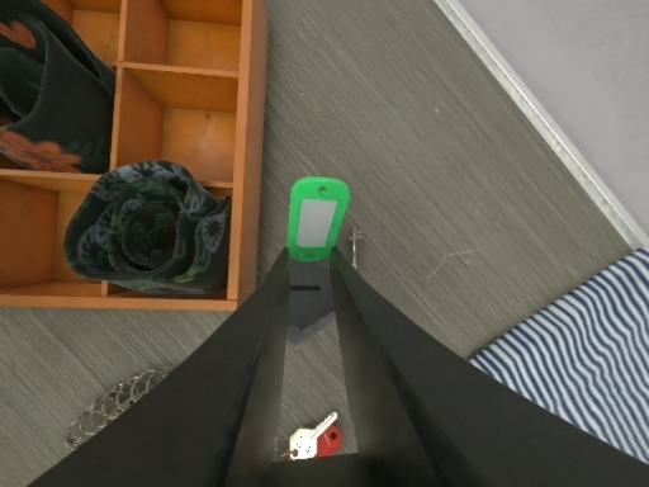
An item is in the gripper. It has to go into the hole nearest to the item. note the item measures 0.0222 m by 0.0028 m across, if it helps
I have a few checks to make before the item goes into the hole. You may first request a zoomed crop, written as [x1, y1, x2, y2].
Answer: [210, 150, 380, 320]
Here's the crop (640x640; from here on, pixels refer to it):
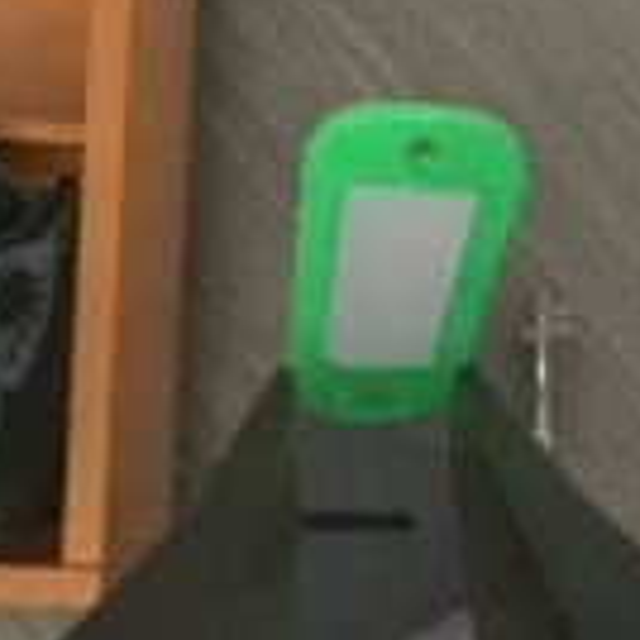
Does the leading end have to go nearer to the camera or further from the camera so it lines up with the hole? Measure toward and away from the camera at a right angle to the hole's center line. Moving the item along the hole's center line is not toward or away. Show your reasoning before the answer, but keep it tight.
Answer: Leading end at (366, 416), hole at (342, 521)
Gap along the axis ≈ 26.4 mm
Pushed straight in, it lands at (349, 505)
Its miss has a component of 16.7 px further from the camera
Scale that way ≈ 5.63 px/mm
Offset = 16.7 / 5.63 = 3.0 mm
Answer: Nearer
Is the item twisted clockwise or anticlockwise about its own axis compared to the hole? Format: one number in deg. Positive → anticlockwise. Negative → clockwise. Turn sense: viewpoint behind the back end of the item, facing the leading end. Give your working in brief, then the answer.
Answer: Across its leading end, its midline runs from (325, 415) to (406, 417)
Matched to the hole, that would run from (325, 414) to (406, 418)
So it's rolled about 2° anticlockwise
Answer: 2
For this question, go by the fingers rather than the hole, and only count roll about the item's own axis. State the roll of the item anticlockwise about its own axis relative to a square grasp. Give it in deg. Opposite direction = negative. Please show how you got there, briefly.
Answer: Across its leading end, its midline runs from (325, 415) to (406, 417)
Square in the fingers, that would run from (325, 414) to (406, 418)
So it's rolled about 2° anticlockwise
Answer: 2
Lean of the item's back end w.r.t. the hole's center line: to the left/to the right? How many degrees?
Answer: Right, 1°
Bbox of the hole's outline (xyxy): [270, 510, 412, 531]
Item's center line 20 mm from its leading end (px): (385, 320)
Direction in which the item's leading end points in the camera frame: [-0.17, 0.63, 0.76]
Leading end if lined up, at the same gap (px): (358, 433)
